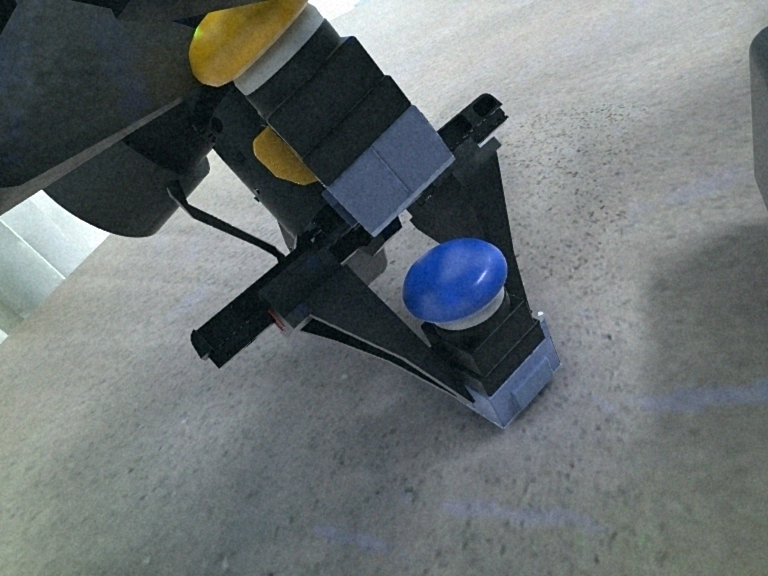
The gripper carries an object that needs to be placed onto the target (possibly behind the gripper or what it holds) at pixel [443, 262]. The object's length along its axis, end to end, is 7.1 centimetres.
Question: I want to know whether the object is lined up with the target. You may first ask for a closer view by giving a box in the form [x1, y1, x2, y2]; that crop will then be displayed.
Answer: [200, 0, 650, 450]
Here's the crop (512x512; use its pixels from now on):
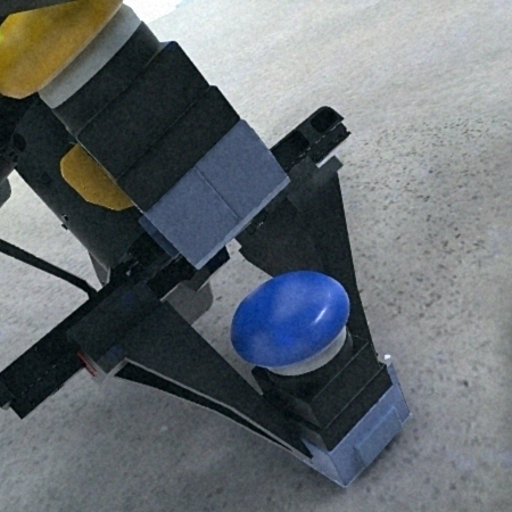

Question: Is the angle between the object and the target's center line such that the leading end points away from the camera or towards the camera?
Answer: Towards

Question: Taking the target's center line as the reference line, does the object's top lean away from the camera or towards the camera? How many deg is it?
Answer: 3° away

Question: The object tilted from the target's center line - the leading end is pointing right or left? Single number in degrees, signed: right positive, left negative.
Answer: 12

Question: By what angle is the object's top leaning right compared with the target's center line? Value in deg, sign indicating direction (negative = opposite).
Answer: -12
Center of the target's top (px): [276, 298]
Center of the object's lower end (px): [217, 213]
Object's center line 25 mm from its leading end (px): [159, 147]
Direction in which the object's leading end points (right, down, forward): [0.62, 0.61, 0.49]

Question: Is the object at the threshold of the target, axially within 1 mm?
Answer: No
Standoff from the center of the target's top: 36.4 mm
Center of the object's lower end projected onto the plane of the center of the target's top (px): [265, 305]
